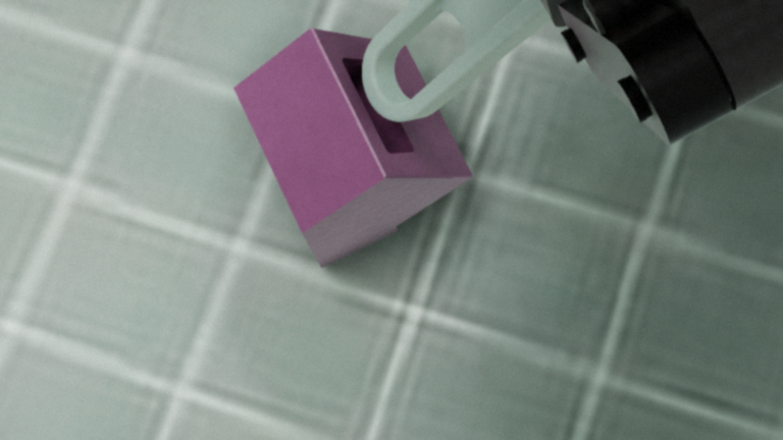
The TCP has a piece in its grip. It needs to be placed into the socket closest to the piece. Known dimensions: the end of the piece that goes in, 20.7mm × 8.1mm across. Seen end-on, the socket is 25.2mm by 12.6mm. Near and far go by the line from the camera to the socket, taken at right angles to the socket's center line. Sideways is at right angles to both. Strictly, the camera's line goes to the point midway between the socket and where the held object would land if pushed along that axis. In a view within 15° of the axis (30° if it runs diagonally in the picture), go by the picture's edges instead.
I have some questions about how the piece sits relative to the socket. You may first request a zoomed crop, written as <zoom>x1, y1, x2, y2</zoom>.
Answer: <zoom>260, 0, 600, 340</zoom>
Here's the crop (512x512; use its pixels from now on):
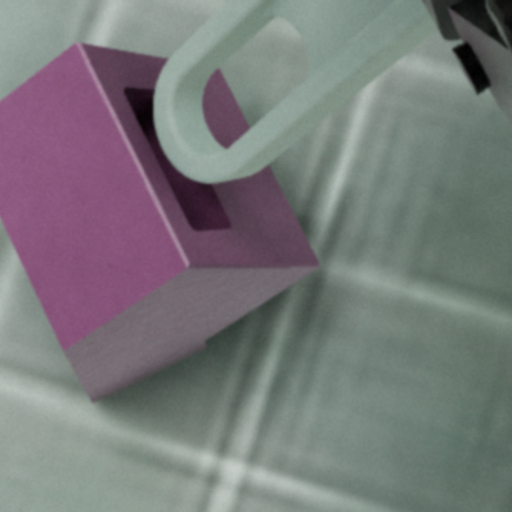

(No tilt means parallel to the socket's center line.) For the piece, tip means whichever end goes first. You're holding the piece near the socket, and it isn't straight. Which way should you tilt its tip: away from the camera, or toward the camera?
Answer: toward

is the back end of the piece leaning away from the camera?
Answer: no

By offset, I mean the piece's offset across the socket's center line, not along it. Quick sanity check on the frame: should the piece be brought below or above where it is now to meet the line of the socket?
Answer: Below

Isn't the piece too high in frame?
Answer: Yes

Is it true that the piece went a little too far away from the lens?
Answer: No

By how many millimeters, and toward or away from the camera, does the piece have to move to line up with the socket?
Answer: 3.4 mm away from the camera.
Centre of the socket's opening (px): (177, 158)
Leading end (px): (176, 147)
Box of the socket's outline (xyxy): [119, 84, 235, 231]
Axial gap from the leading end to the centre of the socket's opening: 2.4 mm
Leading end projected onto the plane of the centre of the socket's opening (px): (163, 155)
